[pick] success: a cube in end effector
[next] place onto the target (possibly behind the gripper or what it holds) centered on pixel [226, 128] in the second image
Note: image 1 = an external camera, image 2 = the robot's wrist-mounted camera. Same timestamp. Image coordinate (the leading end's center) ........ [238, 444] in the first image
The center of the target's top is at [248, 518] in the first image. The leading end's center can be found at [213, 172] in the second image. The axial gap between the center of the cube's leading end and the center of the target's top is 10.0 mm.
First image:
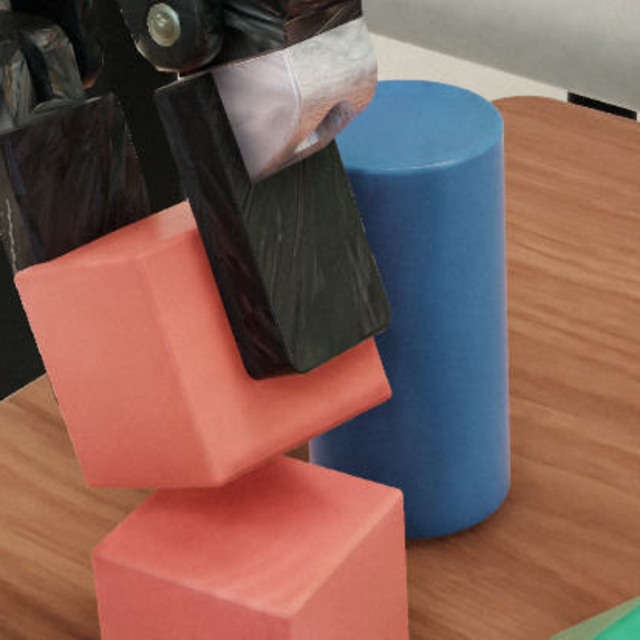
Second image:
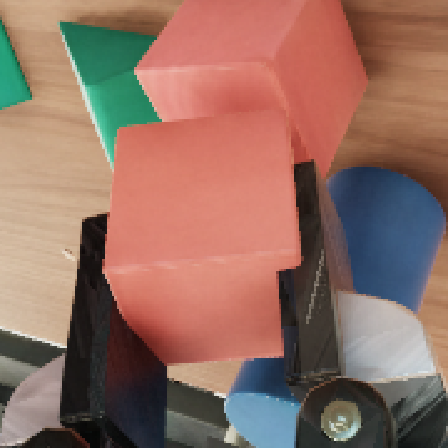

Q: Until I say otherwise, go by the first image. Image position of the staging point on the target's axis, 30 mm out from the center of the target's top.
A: [230, 314]
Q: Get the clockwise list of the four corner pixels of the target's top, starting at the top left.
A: [86, 549], [212, 431], [406, 487], [288, 617]
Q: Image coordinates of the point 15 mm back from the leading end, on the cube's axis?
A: [200, 332]
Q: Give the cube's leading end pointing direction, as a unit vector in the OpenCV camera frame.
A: [0.32, 0.94, 0.09]
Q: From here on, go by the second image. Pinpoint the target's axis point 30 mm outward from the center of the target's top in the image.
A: [153, 252]
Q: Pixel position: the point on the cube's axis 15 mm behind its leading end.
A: [215, 241]
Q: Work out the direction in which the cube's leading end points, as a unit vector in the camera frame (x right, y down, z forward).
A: [0.00, -0.73, 0.69]
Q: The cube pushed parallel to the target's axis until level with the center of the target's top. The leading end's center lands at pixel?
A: [235, 134]
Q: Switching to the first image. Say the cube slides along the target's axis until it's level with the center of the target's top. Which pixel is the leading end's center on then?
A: [244, 509]
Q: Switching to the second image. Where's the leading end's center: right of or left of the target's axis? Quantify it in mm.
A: 2.0 mm right
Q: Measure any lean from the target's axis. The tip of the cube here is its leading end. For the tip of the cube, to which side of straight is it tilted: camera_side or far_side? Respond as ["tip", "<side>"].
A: ["tip", "far_side"]
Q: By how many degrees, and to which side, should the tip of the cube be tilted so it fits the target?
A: 23° to the right
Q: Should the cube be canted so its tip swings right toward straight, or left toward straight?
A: Right
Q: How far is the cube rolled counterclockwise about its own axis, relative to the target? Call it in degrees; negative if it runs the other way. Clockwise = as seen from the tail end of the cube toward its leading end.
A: -16
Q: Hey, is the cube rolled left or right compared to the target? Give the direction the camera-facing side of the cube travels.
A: Right
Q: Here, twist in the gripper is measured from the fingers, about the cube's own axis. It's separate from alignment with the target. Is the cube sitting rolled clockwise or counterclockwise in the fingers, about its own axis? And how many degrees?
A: 12° clockwise
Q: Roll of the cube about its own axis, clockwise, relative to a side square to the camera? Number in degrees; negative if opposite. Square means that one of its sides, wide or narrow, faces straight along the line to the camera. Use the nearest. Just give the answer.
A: -7
